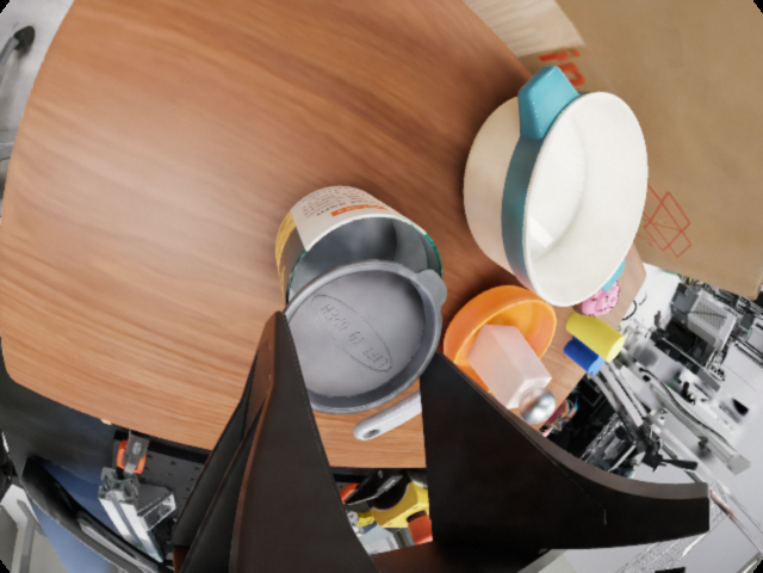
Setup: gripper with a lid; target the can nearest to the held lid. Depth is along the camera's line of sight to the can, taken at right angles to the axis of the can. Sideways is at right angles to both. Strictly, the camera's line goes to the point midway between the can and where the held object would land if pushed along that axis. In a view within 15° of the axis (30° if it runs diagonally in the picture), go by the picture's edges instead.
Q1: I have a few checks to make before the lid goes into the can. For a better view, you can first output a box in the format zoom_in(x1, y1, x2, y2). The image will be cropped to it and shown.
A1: zoom_in(140, 160, 480, 500)
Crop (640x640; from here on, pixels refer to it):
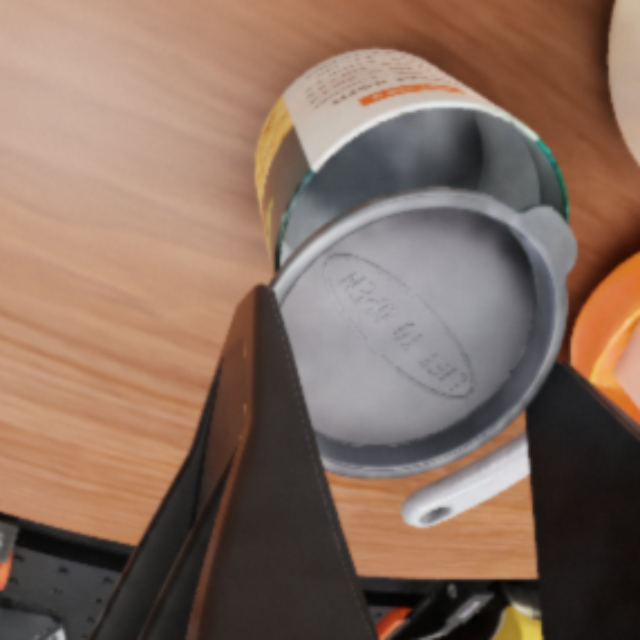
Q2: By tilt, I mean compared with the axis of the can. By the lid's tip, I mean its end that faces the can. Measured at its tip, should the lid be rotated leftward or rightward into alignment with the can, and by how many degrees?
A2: Rightward, 2°
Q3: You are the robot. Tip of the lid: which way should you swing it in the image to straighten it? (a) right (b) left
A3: a
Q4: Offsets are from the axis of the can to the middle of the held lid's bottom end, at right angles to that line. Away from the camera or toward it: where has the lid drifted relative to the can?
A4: Away from it
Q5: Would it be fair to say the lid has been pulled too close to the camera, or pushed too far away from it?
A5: pushed
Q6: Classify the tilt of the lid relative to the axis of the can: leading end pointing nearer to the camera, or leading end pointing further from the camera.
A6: further
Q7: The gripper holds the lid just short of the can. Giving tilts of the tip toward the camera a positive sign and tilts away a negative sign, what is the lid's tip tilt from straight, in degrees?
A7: -2°
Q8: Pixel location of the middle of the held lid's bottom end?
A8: [407, 332]
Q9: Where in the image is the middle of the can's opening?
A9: [432, 257]
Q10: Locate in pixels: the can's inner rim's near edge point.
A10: [362, 129]
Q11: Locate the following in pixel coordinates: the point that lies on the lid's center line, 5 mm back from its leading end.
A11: [415, 346]
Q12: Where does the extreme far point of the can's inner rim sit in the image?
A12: [485, 354]
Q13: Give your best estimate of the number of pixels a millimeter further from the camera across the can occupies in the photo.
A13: 4.1
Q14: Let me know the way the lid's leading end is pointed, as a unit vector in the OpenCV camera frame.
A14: [-0.38, -0.39, 0.84]
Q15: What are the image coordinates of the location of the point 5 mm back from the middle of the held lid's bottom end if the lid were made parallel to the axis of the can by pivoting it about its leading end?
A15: [414, 347]
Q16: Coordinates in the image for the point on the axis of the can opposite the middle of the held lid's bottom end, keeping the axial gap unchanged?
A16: [441, 271]
